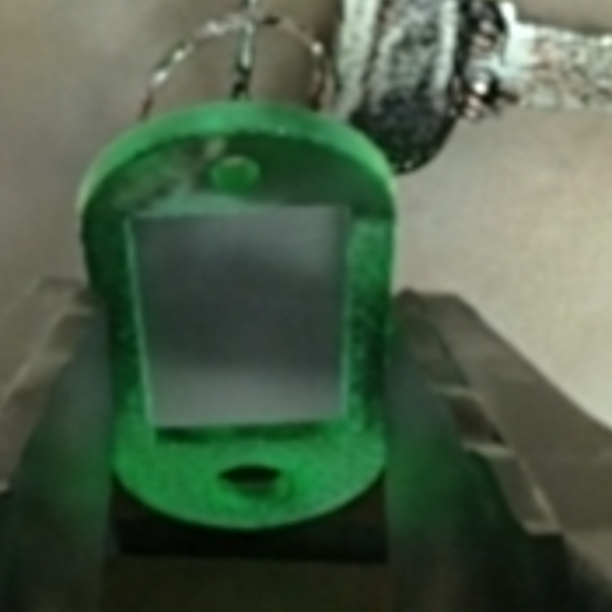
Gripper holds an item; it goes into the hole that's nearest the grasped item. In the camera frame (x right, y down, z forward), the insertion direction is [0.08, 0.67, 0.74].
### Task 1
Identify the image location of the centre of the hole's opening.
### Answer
[249, 538]
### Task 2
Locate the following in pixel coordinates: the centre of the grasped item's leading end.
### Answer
[252, 516]
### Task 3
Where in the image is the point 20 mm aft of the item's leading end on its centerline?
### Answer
[245, 375]
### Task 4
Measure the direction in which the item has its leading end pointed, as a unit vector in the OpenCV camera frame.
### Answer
[0.06, 0.62, 0.78]
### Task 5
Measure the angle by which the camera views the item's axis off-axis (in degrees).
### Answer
32.2
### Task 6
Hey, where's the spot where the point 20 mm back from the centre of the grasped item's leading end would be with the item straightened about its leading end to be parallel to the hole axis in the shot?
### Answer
[240, 361]
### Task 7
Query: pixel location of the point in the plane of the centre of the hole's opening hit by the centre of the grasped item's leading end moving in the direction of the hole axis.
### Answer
[253, 535]
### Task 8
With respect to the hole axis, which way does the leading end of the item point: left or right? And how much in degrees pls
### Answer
0.7° left
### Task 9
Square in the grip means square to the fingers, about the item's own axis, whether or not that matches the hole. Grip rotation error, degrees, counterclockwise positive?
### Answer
+2.7°
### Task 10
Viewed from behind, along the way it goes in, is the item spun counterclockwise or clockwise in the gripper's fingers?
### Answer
counterclockwise
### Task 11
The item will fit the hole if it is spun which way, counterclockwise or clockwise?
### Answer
clockwise
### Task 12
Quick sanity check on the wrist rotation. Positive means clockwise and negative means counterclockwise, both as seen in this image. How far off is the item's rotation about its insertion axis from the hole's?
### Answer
-5.9°
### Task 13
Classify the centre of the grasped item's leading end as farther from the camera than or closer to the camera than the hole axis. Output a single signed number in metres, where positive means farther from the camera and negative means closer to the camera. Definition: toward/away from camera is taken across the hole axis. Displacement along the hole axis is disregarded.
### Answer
+0.0003
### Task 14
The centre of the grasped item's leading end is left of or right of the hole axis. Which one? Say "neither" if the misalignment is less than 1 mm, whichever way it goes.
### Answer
neither
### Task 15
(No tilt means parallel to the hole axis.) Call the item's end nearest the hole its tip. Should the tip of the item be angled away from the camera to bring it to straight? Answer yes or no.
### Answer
no
